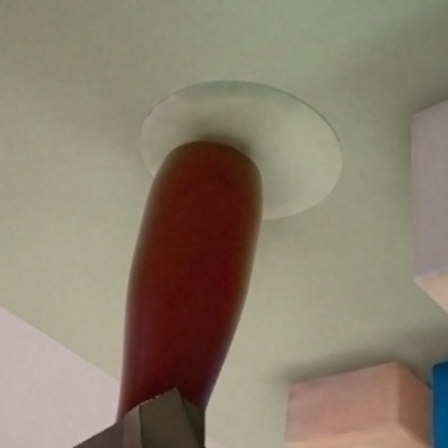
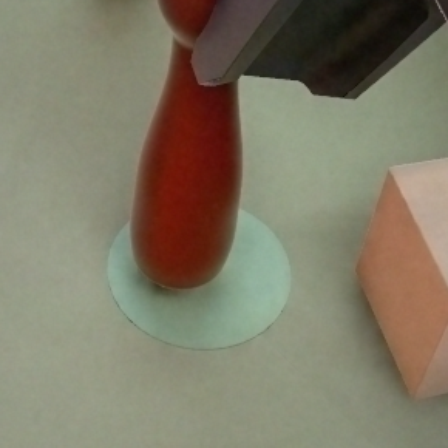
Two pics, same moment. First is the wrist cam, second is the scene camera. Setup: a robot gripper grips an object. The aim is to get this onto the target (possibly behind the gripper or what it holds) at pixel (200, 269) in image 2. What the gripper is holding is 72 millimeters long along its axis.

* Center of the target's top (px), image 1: (239, 158)
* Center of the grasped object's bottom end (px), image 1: (212, 173)
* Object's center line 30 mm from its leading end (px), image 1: (178, 328)
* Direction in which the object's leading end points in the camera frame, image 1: [0.18, -0.74, 0.65]
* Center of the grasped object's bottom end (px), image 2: (179, 254)
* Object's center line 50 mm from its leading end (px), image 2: (206, 48)
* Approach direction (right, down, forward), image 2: [-0.13, 0.67, 0.73]
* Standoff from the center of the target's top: 3.1 mm
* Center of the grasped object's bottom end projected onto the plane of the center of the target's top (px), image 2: (177, 264)
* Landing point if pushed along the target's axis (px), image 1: (214, 160)

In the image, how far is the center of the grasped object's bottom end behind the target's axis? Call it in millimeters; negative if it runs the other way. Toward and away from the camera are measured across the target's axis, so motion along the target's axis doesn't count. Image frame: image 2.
0.3

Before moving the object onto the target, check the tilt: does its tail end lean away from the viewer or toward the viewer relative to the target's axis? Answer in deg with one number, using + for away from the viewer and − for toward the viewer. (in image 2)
2

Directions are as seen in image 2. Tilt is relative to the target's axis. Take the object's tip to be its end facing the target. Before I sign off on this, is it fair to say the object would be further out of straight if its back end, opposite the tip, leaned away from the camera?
Yes

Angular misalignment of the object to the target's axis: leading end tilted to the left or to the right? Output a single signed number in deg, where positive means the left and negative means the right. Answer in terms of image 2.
0

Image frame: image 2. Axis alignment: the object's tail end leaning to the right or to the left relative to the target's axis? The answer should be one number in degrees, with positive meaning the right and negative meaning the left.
0

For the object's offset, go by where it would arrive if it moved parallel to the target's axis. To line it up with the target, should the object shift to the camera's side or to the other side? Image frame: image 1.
the camera's side

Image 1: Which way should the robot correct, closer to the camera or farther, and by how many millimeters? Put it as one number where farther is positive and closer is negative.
-1.5 mm

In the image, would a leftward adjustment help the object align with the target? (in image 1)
No

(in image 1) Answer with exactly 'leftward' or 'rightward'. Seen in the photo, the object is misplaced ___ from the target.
leftward
